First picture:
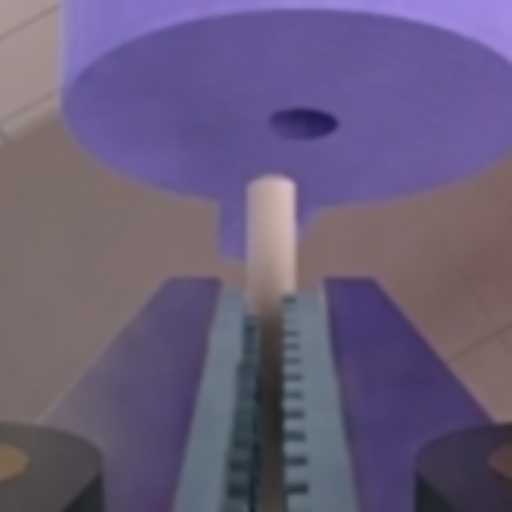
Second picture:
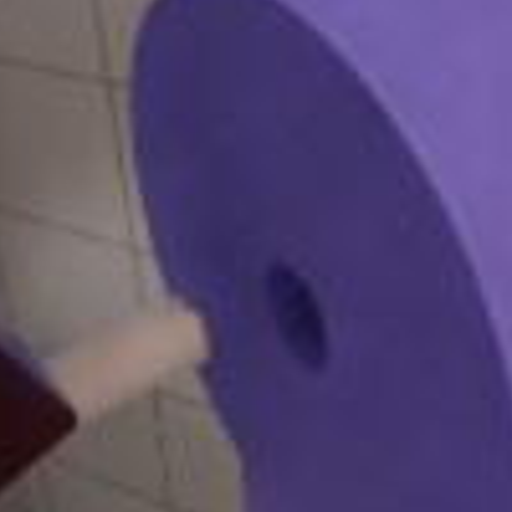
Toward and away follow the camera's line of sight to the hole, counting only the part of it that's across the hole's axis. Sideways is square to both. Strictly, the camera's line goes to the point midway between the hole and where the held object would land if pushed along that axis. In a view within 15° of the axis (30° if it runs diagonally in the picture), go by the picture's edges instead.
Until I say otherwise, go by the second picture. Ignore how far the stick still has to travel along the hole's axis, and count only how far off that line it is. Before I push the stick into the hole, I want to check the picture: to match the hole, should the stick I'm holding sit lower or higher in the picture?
lower
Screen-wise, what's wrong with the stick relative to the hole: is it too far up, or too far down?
It's too far up on the screen.
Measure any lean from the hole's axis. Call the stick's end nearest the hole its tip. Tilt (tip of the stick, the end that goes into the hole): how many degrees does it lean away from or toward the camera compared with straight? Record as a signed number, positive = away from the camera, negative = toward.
-4°
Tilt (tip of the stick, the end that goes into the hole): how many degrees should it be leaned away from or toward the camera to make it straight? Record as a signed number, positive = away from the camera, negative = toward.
4°
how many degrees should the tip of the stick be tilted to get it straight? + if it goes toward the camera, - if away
-4°
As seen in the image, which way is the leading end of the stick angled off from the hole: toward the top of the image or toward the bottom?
top
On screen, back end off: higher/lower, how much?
Lower, 4°
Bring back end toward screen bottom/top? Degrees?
Toward screen top, 4°
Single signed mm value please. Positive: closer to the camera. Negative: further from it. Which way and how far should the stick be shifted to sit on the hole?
1.9
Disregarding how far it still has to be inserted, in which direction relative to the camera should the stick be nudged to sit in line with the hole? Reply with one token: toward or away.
toward
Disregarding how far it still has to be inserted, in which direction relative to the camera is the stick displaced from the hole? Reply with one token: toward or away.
away
